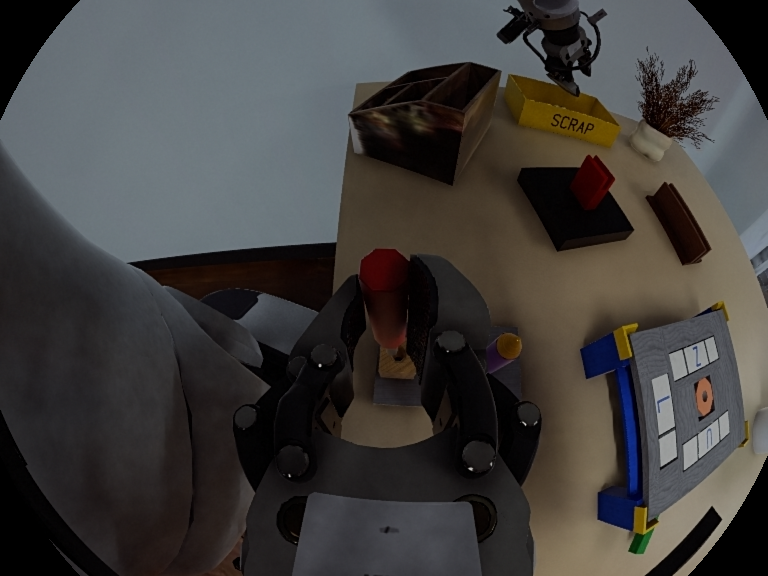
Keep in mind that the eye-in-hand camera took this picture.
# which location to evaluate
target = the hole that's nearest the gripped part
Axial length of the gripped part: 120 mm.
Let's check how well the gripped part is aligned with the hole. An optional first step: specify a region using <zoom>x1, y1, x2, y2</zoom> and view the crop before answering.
<zoom>320, 290, 420, 390</zoom>
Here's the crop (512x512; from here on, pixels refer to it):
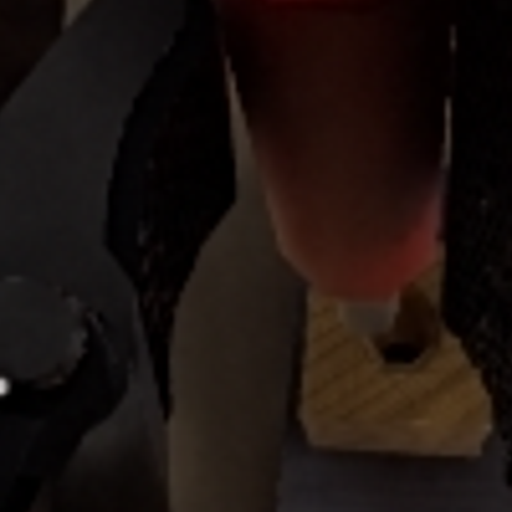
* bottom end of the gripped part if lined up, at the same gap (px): [401, 293]
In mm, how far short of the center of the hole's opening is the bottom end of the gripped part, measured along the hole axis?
Unclear when looking along the axis: roughly 8 to 32 mm. A side view would help.
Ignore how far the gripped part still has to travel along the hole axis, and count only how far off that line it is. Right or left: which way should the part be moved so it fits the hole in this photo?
right
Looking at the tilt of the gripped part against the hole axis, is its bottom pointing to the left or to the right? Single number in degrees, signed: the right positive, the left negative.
0
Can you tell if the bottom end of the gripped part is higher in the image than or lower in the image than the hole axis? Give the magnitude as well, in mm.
lower, 2.3 mm
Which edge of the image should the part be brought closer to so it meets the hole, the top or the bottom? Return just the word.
top
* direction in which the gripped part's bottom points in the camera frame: [0.05, 0.44, 0.90]
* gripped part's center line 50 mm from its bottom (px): [357, 202]
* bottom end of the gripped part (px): [367, 308]
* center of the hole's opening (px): [400, 329]
